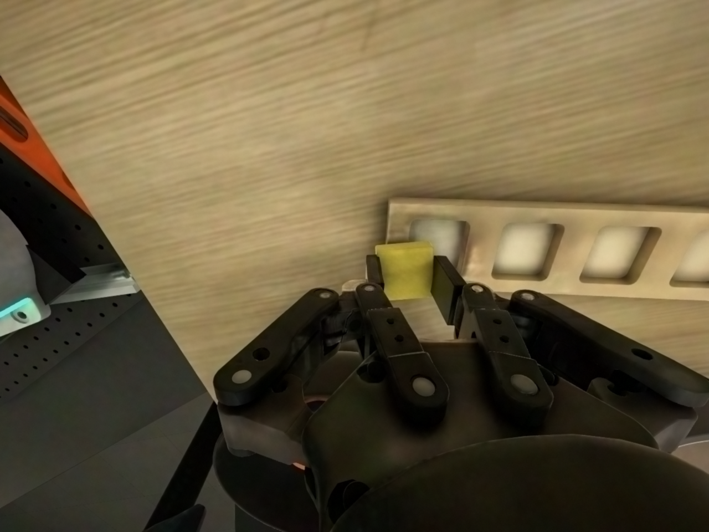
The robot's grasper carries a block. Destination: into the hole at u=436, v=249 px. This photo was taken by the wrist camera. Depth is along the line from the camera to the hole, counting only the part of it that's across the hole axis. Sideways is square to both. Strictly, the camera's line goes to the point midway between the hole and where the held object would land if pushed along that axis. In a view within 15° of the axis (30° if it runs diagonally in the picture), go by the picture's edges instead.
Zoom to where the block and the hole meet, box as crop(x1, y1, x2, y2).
crop(270, 160, 500, 390)
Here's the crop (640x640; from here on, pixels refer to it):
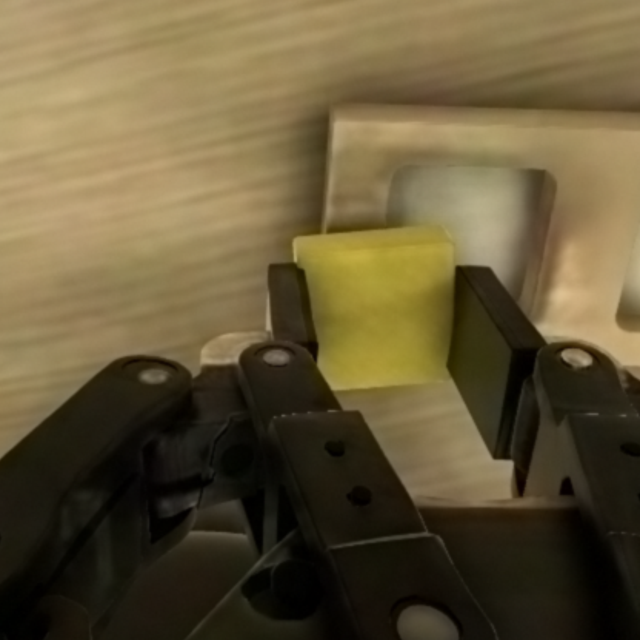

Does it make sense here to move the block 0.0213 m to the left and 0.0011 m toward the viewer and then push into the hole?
Not yet. That move goes the wrong way. Tilt the block's rear end 4.2° to the left, pivoting on its leading end. Roll it 6.3° clockwise, as seen from its rear end. Shift the block 0.0213 m to the right and 0.0011 m toward the viewer. Then push it straight in.

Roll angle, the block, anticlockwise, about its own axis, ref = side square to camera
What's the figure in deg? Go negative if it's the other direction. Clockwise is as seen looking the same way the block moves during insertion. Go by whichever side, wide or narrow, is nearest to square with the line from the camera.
-16.3

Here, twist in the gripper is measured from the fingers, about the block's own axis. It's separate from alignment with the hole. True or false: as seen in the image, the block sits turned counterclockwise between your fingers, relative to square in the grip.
True

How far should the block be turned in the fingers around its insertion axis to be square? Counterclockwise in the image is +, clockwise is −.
-5.7°

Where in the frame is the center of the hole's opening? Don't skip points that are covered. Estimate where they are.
(463, 249)

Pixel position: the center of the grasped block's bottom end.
(369, 297)

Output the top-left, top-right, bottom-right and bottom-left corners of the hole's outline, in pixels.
(392, 163), (561, 170), (528, 328), (374, 321)

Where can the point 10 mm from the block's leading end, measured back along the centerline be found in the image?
(377, 320)

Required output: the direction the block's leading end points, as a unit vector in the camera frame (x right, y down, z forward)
[-0.02, -0.44, 0.90]

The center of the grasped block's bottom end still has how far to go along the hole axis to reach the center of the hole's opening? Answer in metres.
0.0066 m

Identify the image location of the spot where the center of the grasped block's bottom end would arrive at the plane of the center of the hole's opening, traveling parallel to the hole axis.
(366, 283)

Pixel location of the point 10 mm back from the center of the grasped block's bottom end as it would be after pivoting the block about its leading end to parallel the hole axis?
(373, 321)
